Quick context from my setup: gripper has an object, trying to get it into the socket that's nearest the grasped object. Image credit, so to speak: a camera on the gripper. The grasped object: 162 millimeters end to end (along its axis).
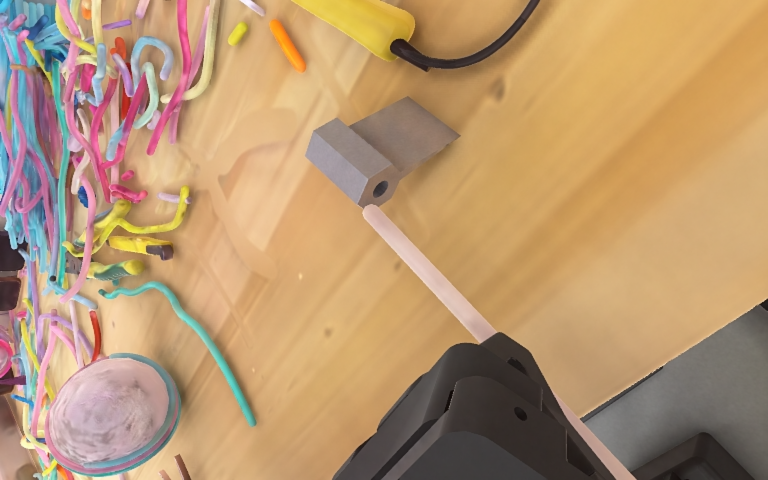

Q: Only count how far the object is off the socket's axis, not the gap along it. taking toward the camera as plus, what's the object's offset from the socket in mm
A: +6 mm
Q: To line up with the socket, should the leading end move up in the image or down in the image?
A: Up
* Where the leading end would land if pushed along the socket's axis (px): (360, 201)
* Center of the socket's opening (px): (380, 189)
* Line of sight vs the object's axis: 61.5°
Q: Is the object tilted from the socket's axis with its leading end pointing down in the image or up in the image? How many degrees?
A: 3.8° up
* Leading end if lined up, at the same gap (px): (386, 194)
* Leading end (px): (366, 207)
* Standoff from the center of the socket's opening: 4 mm
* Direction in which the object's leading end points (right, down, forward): [-0.62, -0.67, 0.41]
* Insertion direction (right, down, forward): [-0.66, -0.62, 0.43]
